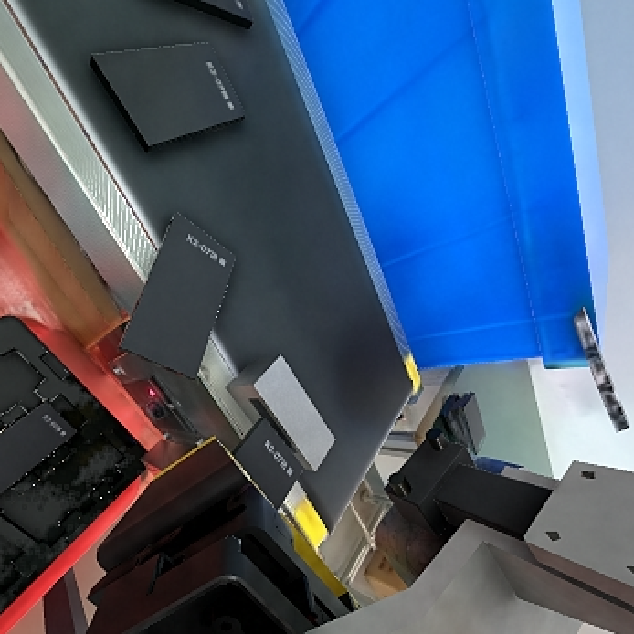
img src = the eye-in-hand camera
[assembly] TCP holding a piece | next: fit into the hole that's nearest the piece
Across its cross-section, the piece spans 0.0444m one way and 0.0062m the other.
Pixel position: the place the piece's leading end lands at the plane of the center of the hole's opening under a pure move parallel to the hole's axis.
(287, 436)

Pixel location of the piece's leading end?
(282, 443)

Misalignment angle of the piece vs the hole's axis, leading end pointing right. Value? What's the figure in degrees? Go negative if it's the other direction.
-1

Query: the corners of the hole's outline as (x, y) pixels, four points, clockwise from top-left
(248, 399), (258, 398), (298, 453), (287, 451)

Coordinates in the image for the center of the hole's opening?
(273, 426)

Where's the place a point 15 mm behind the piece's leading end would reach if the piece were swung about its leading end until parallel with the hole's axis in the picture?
(268, 461)

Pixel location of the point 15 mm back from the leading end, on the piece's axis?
(269, 461)

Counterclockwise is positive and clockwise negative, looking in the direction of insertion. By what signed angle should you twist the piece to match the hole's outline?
-6°

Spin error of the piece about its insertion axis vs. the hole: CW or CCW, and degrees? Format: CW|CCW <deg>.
CCW 6

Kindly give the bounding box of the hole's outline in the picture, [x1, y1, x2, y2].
[248, 398, 298, 453]

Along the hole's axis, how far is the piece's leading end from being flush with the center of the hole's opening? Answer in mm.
5.5 mm

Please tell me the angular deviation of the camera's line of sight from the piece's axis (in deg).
62

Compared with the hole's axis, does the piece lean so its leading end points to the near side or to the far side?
far side

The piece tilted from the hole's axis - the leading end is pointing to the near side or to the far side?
far side
